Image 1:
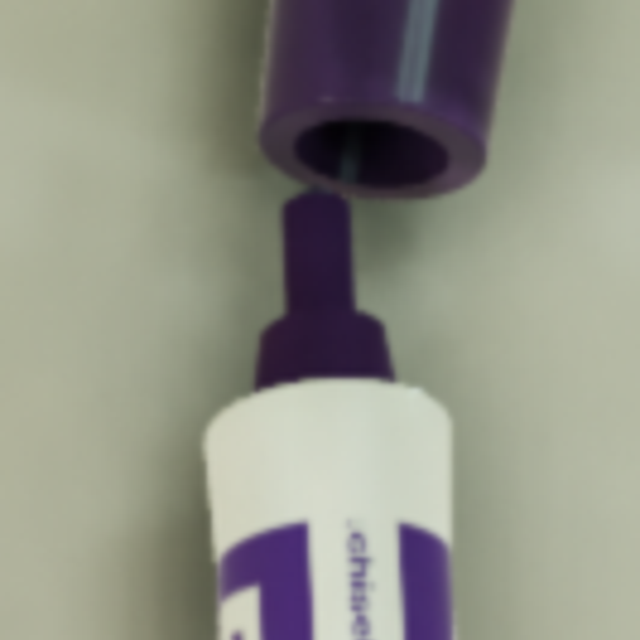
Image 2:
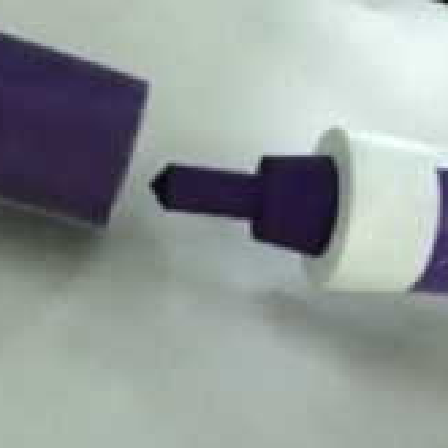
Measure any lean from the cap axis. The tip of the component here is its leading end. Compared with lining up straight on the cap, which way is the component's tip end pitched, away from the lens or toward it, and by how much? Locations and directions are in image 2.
Toward the lens, 5°
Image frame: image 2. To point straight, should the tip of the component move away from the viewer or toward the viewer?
away
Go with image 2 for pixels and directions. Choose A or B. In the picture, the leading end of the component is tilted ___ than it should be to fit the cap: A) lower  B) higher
A
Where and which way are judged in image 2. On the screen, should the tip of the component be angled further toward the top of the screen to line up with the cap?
Yes
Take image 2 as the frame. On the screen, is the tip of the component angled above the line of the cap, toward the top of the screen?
No
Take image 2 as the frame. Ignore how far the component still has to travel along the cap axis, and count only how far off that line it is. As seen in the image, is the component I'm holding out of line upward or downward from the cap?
downward
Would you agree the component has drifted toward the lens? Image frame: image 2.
Yes
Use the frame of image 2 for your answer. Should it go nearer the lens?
No
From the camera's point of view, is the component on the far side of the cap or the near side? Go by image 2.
The near side
